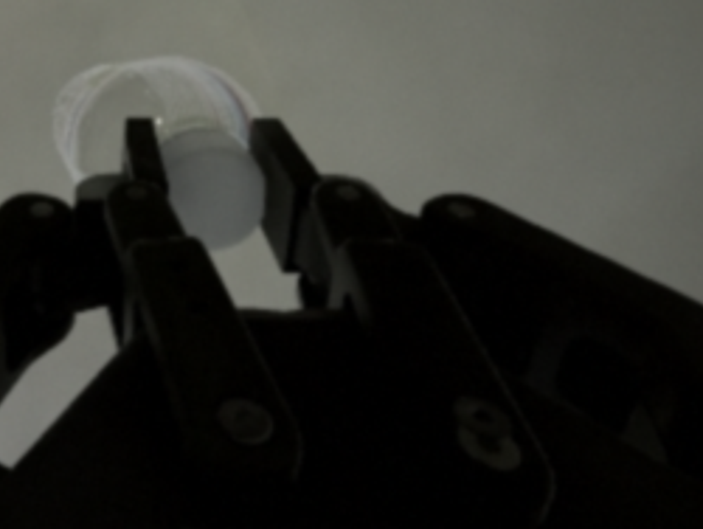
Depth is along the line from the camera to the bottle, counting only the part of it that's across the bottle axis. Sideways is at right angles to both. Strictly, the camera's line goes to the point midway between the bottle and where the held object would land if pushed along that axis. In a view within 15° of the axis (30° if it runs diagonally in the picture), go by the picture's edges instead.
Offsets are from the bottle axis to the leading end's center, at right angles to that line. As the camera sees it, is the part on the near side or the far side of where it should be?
the near side
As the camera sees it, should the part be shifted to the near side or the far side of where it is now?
the far side
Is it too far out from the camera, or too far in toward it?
Too far in toward the camera, 2.0 mm.
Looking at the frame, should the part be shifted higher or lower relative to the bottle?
Higher
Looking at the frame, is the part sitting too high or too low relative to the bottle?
Too low
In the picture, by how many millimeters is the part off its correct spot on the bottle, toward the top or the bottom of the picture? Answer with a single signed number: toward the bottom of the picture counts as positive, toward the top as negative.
+2.0 mm
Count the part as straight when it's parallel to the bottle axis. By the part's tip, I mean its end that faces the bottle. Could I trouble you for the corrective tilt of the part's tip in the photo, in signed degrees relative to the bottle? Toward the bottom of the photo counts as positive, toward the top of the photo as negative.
+13.8°
